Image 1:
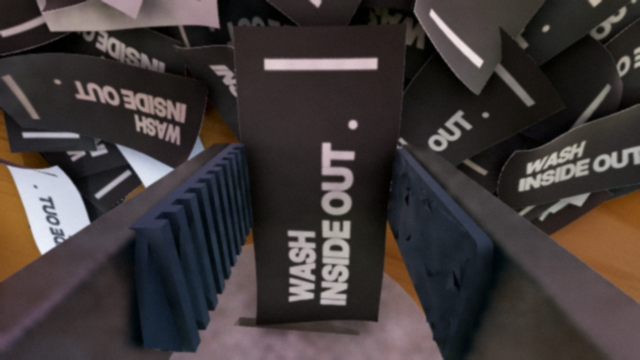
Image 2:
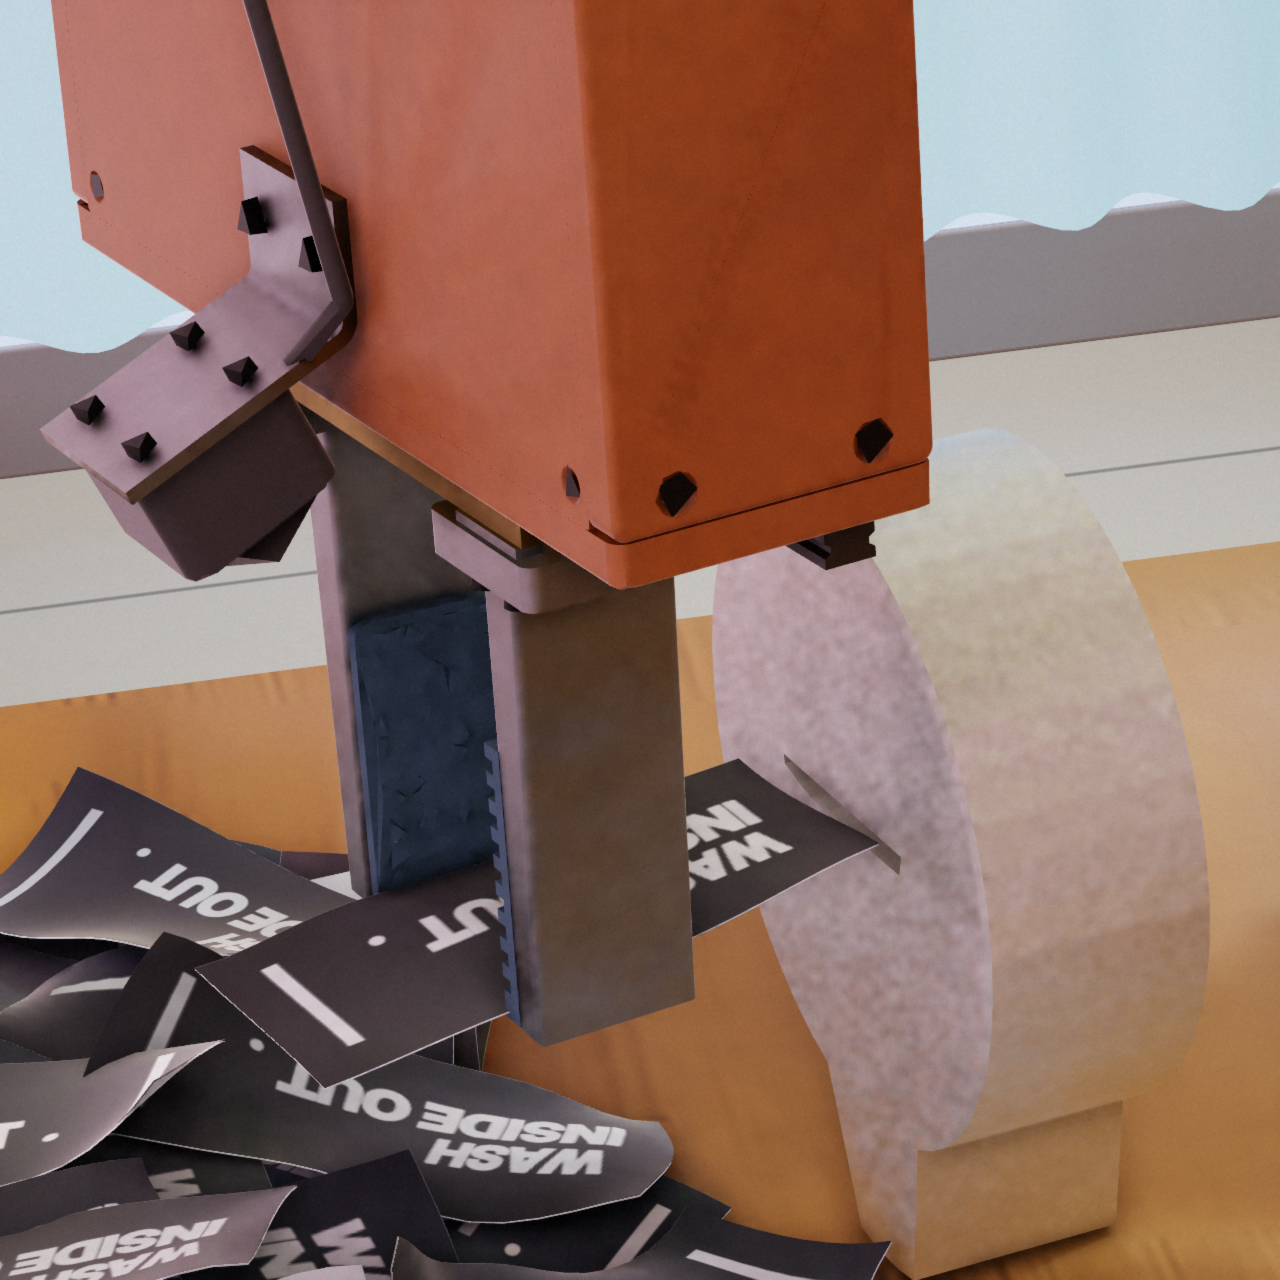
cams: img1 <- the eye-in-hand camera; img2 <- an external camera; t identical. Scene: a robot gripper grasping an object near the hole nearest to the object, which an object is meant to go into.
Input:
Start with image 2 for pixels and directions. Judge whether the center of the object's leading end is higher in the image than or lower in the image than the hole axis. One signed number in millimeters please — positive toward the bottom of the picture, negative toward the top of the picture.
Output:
-2.5

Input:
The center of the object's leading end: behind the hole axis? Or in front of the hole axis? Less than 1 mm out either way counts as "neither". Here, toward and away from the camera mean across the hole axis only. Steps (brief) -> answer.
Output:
Image 2: leading end at (813, 804), hole at (841, 815)
Image 1: leading end at (317, 323), hole at (298, 325)
Let g be the gap along the axis, d the offset away from image 2's camera, and s the offset downward in image 2
s ≈ -2.5 mm
In image 2 it looks 3.5 mm out along the axis: 0.94 g + 0.33 d = 3.5
In image 1 it looks 6.1 mm across the axis (right is positive): 0.87 d - 0.5 s = 6.1
Solving: g = 1.8 mm, d = 5.6 mm
Final answer: behind

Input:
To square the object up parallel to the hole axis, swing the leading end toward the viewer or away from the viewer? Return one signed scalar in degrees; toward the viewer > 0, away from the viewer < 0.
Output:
5

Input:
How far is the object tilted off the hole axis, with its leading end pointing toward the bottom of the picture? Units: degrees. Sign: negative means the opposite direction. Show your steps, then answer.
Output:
Leading end at (813, 804)
50 mm back along its center line: (500, 931)
If it were straight, that would be at (477, 888)
The difference has a component of 47.3 px toward the bottom of the picture
At about 7.34 px/mm, that's 47.3 / 7.34 = 6.4 mm
Its tail end leans asin(6.4 / 50) = 7° that way, so its leading end points toward the top of the picture
Final answer: -7
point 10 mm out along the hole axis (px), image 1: (301, 303)
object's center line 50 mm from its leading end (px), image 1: (317, 178)
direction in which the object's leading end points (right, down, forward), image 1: [0.00, 0.95, 0.31]
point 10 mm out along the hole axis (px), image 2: (775, 832)
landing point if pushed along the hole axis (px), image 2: (824, 801)
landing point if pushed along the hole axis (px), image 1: (316, 326)
